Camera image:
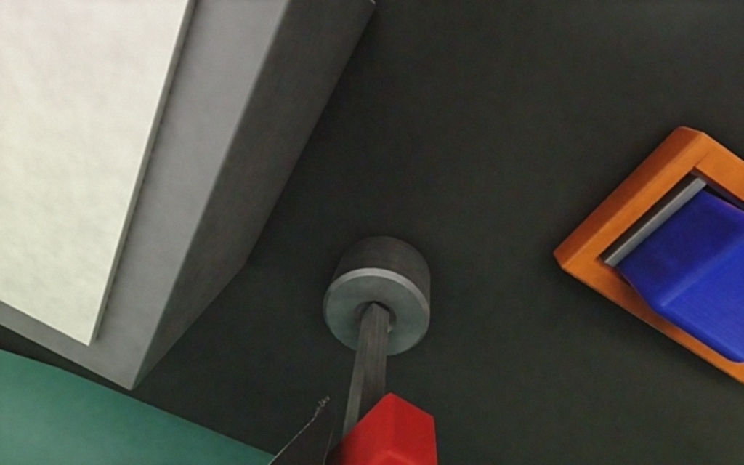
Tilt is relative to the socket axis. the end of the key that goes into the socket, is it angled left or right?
left
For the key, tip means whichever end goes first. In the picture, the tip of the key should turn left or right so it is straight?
right
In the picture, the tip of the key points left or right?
left
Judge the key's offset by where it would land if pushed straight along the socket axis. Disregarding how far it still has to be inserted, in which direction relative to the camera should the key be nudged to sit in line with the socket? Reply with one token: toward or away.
away
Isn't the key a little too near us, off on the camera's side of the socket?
Yes
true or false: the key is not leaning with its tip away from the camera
false
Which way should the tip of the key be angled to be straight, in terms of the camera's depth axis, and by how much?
Toward the camera, 2°
